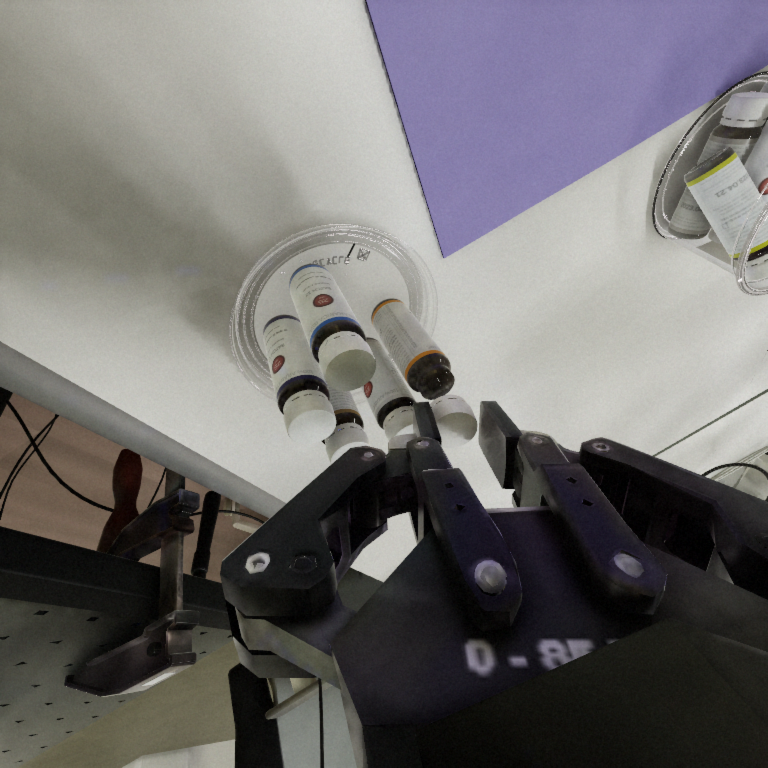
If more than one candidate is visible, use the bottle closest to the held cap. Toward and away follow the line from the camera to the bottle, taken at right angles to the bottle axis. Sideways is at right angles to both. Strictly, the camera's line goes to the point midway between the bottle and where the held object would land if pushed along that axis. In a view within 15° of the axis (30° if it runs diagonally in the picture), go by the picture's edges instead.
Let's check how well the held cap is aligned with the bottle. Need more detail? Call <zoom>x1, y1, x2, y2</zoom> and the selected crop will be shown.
<zoom>390, 350, 490, 450</zoom>
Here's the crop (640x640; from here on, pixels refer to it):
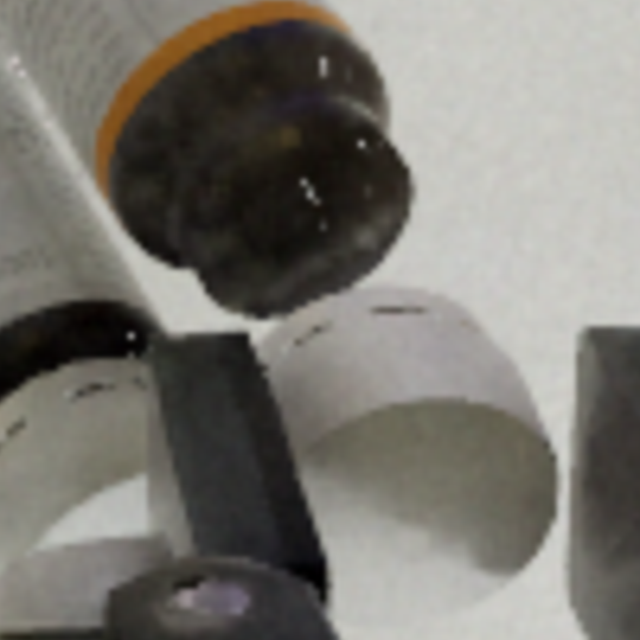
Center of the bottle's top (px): [307, 230]
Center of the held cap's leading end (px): [364, 397]
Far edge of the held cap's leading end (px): [420, 486]
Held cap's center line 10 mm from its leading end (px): [399, 486]
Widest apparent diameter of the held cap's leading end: 284 px
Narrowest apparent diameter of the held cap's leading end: 213 px
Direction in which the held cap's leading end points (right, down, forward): [-0.11, -0.56, 0.82]
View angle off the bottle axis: 51 degrees
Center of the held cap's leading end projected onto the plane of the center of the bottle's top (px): [279, 271]
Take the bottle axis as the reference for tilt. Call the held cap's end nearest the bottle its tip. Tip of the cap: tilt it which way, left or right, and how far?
8° to the left
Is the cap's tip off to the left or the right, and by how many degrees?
The right, 8°
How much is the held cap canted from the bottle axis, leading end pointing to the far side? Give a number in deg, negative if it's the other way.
+14
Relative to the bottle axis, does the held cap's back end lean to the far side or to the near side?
Near side
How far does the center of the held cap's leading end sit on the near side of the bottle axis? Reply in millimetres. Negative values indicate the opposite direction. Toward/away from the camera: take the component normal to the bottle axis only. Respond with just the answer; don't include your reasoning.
-2.2
